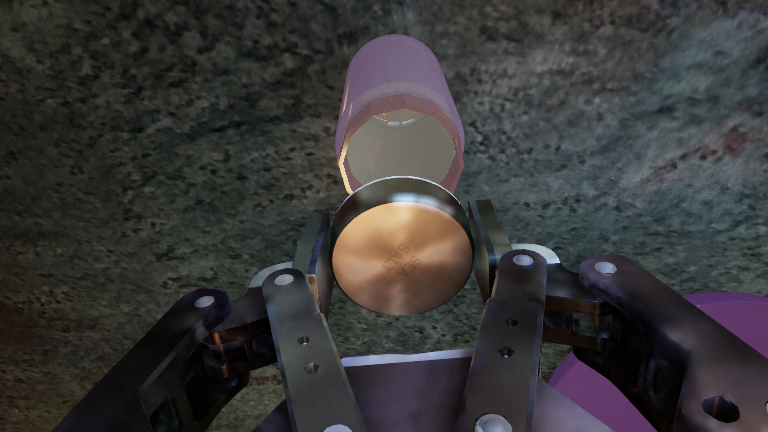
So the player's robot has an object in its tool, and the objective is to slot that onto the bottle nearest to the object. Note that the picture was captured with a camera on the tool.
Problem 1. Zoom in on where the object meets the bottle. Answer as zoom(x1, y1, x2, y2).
zoom(240, 80, 570, 410)
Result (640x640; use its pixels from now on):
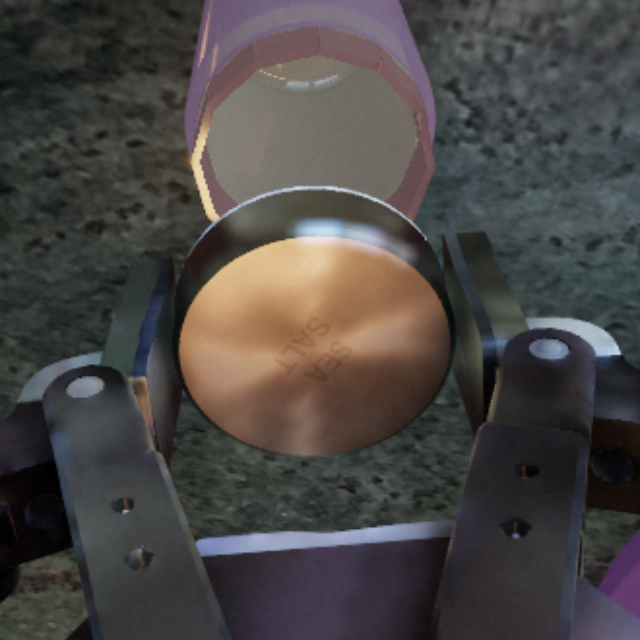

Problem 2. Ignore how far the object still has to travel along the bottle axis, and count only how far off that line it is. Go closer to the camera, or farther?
Closer.

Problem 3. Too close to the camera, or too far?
Too far.

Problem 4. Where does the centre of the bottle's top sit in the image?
(313, 164)

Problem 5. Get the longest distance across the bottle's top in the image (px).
241

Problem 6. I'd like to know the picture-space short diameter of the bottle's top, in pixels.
218

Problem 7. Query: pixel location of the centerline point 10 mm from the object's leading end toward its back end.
(313, 338)

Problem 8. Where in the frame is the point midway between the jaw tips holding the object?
(310, 288)

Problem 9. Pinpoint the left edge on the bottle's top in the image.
(192, 173)

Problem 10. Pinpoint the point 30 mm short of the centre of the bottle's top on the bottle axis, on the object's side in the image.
(321, 257)

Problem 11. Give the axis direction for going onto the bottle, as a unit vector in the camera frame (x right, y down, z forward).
[-0.01, -0.50, 0.87]

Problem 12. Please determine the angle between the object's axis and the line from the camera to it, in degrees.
34

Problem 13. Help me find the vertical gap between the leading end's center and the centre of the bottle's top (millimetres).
4

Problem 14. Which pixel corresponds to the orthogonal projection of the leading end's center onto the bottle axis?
(314, 173)

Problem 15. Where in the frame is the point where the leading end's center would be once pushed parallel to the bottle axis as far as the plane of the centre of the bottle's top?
(309, 292)
